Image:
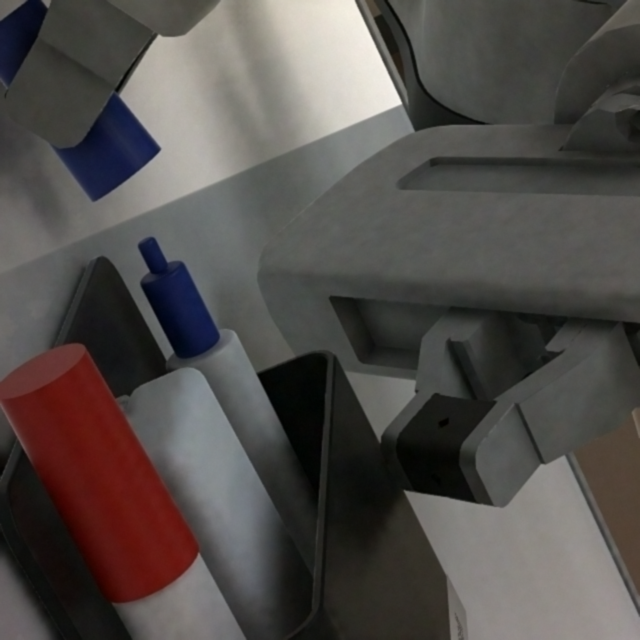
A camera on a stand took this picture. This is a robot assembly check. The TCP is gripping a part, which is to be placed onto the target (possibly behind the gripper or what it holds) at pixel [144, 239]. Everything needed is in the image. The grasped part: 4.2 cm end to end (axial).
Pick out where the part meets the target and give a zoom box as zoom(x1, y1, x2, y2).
zoom(50, 70, 270, 290)
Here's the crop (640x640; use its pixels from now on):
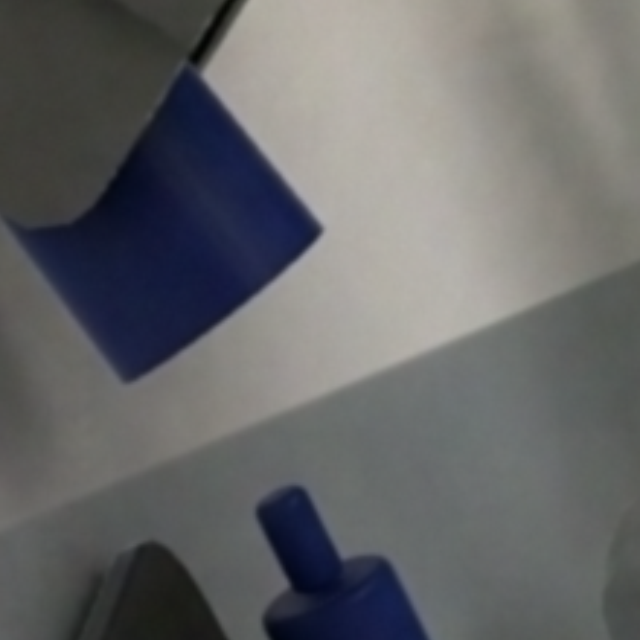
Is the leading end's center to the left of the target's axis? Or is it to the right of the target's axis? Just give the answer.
right
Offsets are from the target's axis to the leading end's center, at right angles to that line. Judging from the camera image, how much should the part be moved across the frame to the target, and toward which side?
3.1 mm toward the left
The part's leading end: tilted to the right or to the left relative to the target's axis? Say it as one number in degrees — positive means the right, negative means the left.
10
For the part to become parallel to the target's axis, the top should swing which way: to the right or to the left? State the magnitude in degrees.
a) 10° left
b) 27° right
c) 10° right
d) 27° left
c
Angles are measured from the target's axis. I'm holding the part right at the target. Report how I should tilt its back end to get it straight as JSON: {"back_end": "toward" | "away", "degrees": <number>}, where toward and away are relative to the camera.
{"back_end": "toward", "degrees": 7}
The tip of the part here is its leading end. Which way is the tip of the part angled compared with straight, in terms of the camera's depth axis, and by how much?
Toward the camera, 7°
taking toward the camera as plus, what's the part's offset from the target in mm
+3.1 mm
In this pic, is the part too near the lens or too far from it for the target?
Too near
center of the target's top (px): (276, 494)
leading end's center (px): (223, 306)
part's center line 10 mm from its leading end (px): (139, 198)
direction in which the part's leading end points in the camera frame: [0.59, 0.77, 0.21]
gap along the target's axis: 15.4 mm
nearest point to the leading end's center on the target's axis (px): (182, 316)
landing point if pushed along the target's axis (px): (317, 484)
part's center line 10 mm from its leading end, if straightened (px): (160, 187)
